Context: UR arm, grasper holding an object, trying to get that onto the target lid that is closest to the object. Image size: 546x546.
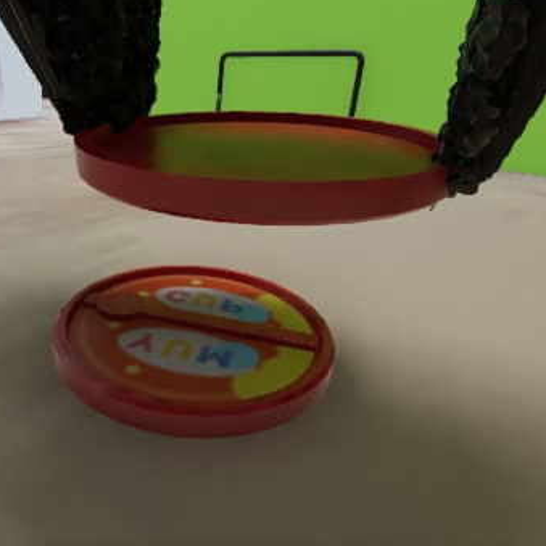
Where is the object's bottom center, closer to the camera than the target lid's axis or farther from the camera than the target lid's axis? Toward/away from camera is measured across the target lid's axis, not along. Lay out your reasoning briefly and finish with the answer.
Bottom at (255, 164), target lid at (194, 316)
Gap along the axis ≈ 29.2 mm
Pushed straight on, it lands at (236, 338)
Its miss has a component of 17.7 px closer to the camera
Scale that way ≈ 2.91 px/mm
Offset = 17.7 / 2.91 = 6.1 mm
=> Closer
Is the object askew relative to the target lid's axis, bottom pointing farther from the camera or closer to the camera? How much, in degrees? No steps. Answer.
4° farther
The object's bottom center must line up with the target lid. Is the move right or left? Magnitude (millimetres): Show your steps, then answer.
Bottom at (255, 164), target lid at (194, 316)
Gap along the axis ≈ 29.2 mm
Pushed straight on, it lands at (236, 338)
Its miss has a component of 43.5 px right
Scale that way ≈ 5.67 px/mm
Offset = 43.5 / 5.67 = 7.7 mm
=> 7.7 mm left
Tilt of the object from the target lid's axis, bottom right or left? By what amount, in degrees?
2° right
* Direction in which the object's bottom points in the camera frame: [0.00, 0.90, 0.43]
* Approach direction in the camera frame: [-0.05, 0.93, 0.36]
